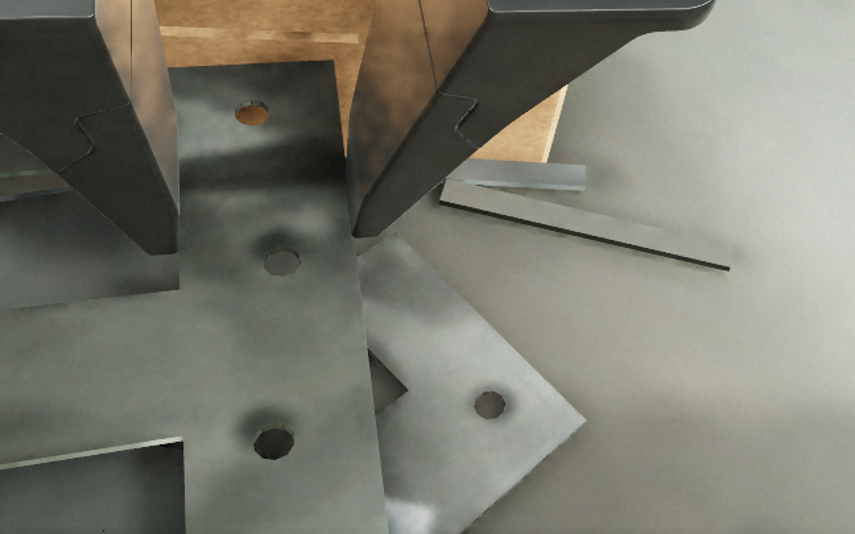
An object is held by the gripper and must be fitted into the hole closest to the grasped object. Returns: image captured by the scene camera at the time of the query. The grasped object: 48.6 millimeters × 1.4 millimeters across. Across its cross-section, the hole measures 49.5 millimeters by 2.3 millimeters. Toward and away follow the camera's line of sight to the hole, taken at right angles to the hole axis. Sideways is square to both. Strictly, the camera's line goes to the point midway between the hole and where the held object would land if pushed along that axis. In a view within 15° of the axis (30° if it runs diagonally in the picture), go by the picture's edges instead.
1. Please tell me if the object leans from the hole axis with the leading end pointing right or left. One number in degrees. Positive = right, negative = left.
-6
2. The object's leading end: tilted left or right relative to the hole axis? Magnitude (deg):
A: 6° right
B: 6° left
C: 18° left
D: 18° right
B
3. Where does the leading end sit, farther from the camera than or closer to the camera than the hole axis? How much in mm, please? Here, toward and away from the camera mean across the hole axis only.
2.3 mm farther
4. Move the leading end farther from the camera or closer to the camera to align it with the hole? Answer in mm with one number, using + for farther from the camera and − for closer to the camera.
-2.3
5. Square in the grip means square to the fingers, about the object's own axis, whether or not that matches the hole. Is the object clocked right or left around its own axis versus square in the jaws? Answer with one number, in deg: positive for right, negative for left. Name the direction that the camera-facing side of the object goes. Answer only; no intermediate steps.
-1
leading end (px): (168, 70)
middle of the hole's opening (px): (194, 32)
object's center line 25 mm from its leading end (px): (171, 202)
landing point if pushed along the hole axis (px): (172, 39)
